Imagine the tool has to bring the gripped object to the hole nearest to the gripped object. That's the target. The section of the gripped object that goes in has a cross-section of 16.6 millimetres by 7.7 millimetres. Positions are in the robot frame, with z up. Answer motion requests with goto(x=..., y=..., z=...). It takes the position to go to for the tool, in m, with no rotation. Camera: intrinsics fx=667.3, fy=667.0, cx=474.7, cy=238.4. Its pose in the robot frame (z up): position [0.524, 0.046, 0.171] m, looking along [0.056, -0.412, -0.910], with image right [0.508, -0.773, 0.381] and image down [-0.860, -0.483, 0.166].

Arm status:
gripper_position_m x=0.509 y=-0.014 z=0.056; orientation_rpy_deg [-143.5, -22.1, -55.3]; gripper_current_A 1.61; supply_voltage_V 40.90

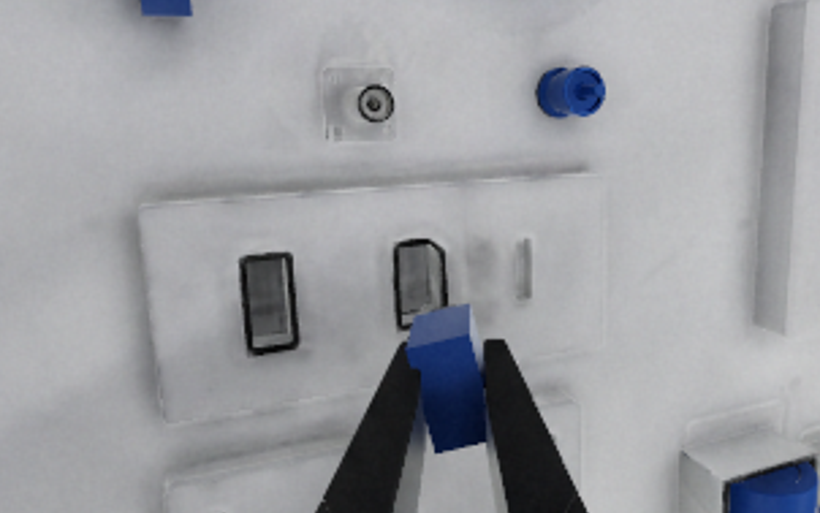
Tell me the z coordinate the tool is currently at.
0.056

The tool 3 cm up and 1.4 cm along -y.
goto(x=0.509, y=-0.028, z=0.086)
